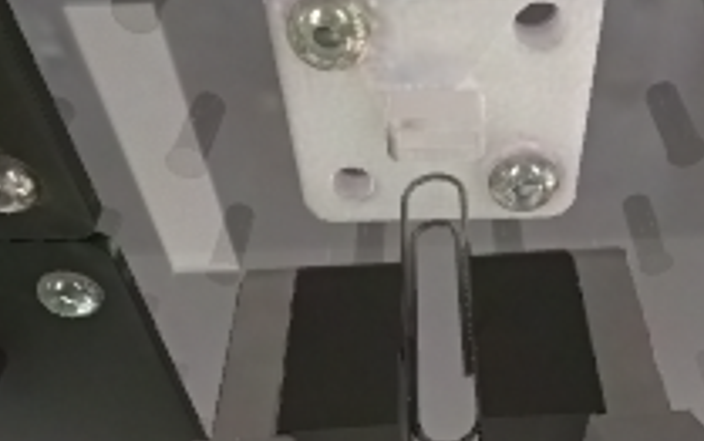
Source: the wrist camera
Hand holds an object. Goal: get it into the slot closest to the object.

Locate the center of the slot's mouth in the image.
[436, 140]

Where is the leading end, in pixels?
[432, 174]

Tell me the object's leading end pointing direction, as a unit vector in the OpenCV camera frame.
[-0.04, -0.67, 0.74]

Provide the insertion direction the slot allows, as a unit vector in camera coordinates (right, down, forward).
[-0.02, -0.65, 0.76]

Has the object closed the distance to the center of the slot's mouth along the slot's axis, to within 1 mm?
No

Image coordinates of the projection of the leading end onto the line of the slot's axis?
[436, 169]

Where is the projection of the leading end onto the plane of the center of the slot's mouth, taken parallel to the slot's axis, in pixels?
[432, 145]

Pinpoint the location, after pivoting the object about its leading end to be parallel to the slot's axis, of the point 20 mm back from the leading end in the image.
[434, 307]

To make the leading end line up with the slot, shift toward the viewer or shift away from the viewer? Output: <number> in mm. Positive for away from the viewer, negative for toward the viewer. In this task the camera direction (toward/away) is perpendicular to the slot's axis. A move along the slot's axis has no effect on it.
-0.8

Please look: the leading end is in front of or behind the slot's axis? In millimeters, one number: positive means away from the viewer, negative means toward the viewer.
+0.8

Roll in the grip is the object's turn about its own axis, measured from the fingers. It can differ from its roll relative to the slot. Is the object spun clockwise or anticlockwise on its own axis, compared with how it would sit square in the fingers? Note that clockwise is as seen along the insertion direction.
Anticlockwise

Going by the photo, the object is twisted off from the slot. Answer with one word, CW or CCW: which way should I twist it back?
CW

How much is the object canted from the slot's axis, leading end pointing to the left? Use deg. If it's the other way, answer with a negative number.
+1

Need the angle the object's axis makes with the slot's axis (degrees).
2°
